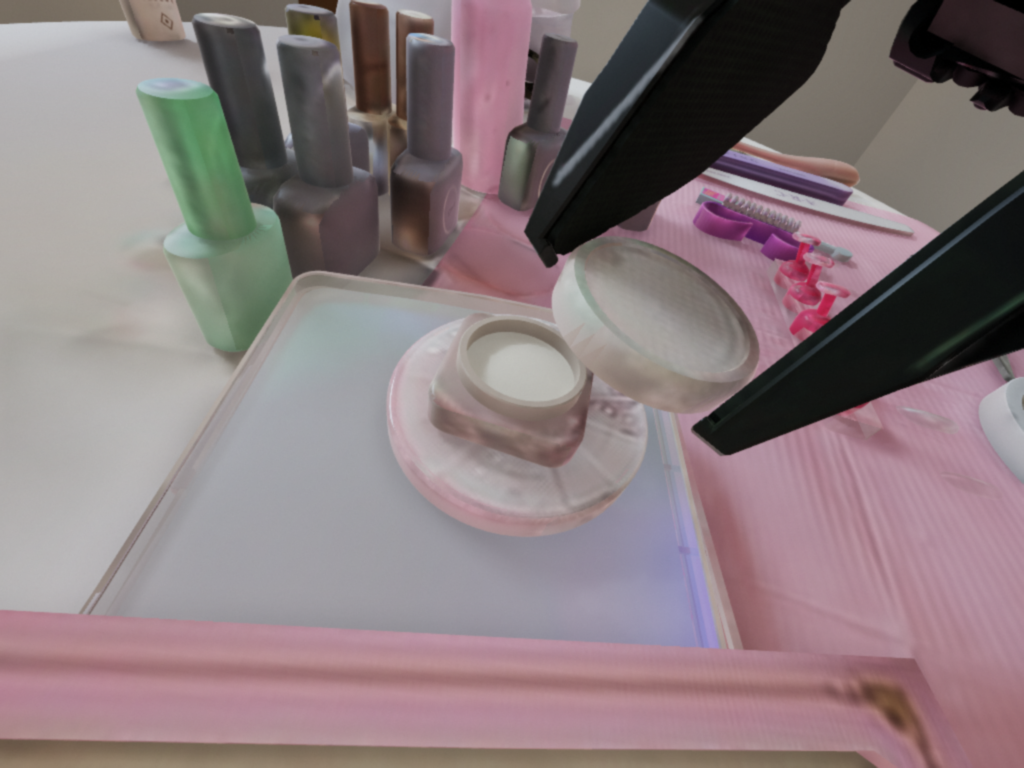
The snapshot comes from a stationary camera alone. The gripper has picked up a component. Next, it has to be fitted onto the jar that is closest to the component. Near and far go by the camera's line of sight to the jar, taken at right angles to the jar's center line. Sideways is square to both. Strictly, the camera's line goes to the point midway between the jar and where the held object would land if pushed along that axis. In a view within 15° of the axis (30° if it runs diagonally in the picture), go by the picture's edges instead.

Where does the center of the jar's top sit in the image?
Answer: (523, 356)
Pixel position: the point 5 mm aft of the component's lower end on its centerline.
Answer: (661, 308)
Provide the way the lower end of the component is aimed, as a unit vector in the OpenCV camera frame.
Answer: [-0.30, 0.59, 0.75]
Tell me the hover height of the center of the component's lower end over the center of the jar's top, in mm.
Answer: 17.6 mm
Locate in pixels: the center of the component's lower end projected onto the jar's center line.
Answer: (544, 281)
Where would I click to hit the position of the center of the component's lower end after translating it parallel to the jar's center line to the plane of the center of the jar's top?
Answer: (604, 402)
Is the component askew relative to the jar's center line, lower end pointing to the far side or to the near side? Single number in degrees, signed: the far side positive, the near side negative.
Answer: 1
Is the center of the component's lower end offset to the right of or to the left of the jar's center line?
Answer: Right
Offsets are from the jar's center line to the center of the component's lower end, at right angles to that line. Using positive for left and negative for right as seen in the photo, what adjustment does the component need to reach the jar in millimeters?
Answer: +17.6 mm
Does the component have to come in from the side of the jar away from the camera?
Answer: No
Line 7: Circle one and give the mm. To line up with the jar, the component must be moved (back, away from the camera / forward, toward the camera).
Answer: Back, away from the camera, 3.4 mm
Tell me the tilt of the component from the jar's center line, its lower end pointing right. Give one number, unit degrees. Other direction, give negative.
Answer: -8
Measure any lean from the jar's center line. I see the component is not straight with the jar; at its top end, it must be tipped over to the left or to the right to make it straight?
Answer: It must be tipped to the left.
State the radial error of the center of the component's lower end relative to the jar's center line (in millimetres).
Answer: 17.9 mm
